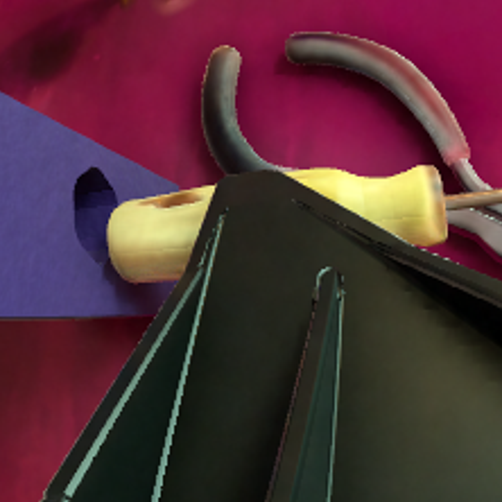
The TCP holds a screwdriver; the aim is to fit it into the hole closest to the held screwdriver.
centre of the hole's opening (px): [97, 214]
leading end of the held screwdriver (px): [123, 243]
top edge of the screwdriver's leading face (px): [118, 203]
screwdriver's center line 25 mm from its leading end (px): [234, 230]
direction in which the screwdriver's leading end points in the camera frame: [-0.97, 0.13, 0.23]

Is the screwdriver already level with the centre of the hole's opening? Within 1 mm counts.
no
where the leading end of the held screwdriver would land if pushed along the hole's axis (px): [109, 244]
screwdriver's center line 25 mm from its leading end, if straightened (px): [233, 231]

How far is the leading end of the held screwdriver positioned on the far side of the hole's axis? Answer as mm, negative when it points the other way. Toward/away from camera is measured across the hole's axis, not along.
3.8

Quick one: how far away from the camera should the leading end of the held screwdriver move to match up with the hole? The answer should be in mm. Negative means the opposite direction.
-3.8

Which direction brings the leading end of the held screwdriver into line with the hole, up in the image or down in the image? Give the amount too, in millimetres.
6.6 mm up

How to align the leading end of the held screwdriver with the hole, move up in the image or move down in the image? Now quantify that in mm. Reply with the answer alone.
6.6 mm up

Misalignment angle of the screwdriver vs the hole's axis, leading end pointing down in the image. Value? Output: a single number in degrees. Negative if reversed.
0
